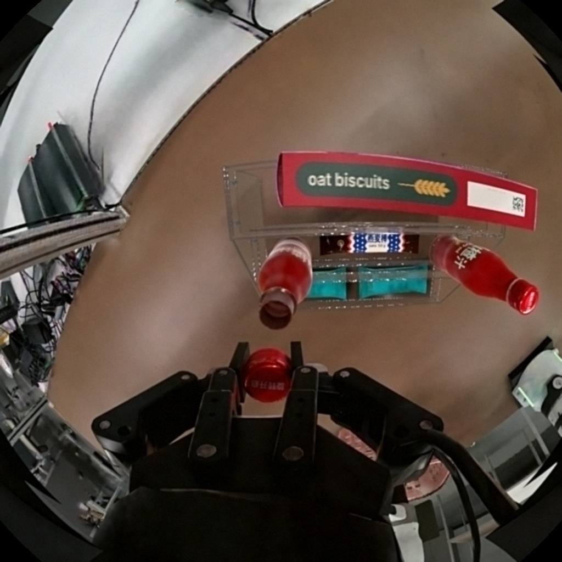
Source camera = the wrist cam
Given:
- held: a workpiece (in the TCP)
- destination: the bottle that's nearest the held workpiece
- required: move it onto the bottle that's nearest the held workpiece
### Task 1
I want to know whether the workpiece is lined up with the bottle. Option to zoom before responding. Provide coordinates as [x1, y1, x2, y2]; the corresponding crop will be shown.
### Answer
[190, 280, 330, 420]
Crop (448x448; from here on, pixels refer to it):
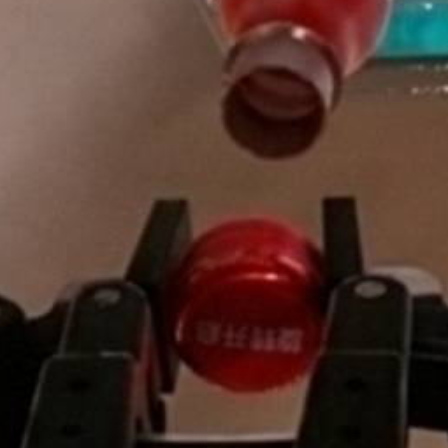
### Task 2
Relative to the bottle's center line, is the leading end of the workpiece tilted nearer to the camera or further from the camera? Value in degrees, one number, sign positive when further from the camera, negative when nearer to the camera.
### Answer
11
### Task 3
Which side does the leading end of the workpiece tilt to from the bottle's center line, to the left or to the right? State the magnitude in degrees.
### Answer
4° left
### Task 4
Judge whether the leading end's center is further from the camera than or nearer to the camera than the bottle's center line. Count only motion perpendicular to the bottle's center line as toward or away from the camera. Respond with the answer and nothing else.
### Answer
Further
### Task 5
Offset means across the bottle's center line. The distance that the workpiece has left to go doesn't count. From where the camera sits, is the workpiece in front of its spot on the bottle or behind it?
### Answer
behind
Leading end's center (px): [254, 281]
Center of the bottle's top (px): [272, 114]
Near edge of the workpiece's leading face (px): [270, 216]
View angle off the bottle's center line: 28°
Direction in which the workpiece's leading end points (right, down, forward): [0.00, -0.17, 0.99]
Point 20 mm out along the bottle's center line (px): [259, 161]
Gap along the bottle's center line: 36.7 mm
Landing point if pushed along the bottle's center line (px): [278, 180]
